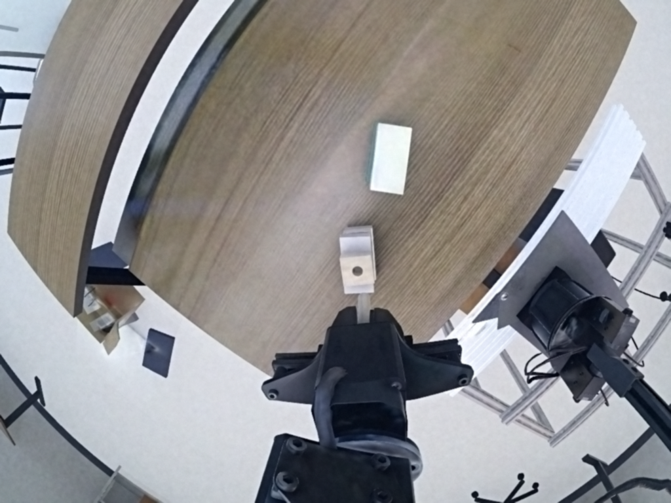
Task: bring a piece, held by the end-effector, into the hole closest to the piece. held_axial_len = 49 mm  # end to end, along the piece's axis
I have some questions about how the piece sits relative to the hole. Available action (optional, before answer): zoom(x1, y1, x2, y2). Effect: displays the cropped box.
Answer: zoom(320, 230, 420, 330)
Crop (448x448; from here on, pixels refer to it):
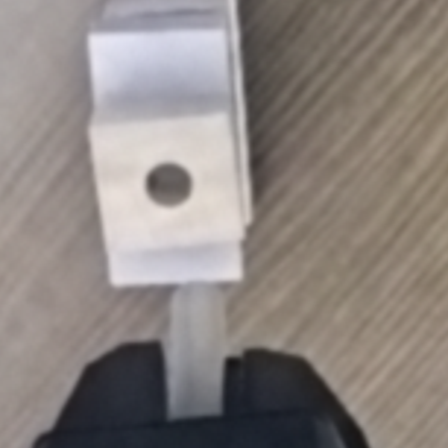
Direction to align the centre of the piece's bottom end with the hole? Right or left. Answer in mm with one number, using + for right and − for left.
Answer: -6
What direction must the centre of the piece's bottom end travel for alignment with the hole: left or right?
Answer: left
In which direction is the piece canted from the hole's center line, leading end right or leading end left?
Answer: left
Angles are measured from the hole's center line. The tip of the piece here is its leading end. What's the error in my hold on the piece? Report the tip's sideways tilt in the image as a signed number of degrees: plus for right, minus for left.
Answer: -2°
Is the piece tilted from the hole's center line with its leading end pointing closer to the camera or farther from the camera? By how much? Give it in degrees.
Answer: closer, 7°
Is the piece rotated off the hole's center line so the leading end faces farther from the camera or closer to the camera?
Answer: closer
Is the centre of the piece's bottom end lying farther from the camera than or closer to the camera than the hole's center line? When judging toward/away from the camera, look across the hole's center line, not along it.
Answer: closer
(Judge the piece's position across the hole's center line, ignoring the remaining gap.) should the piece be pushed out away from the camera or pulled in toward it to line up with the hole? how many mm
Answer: pushed out away from the camera, 2 mm
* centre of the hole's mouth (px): (168, 185)
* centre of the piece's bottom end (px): (197, 301)
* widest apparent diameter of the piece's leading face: 52 px
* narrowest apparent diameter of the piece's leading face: 44 px
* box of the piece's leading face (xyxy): [171, 279, 223, 323]
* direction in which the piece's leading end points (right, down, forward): [0.06, -0.41, 0.91]
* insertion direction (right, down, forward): [0.10, -0.29, 0.95]
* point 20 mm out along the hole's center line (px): (166, 221)
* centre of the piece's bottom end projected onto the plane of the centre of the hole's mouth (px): (199, 176)
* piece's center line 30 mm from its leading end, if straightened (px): (195, 390)
